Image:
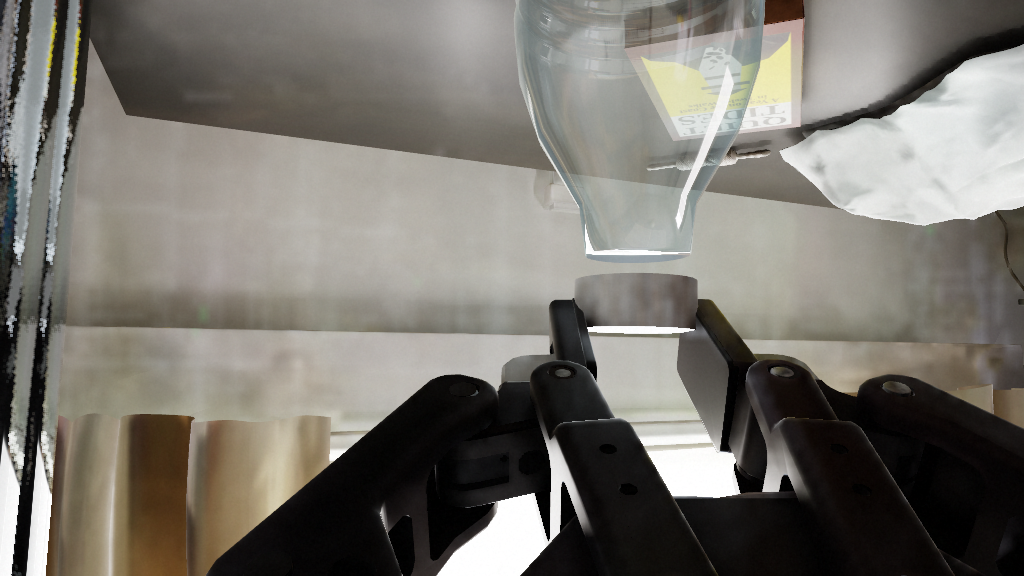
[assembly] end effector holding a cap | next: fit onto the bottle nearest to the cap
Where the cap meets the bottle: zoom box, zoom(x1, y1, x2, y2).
zoom(540, 210, 760, 430)
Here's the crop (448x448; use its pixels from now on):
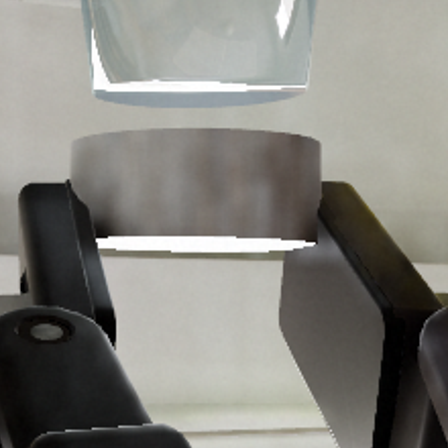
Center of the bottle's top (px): [198, 92]
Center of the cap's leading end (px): [193, 145]
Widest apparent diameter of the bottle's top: 218 px
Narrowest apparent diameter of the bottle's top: 35 px
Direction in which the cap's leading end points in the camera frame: [0.02, -0.99, 0.12]
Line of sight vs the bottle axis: 80.8 deg
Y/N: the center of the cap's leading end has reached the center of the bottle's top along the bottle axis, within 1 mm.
No
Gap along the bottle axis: 5.8 mm
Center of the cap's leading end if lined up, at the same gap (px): [199, 140]
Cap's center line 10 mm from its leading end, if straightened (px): [194, 228]
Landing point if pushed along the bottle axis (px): [192, 97]
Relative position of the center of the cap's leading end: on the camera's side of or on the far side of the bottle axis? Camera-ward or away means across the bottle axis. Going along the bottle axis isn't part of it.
Far side
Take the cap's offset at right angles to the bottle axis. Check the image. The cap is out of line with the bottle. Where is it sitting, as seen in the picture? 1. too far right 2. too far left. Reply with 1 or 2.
2
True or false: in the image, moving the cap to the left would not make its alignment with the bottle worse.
False
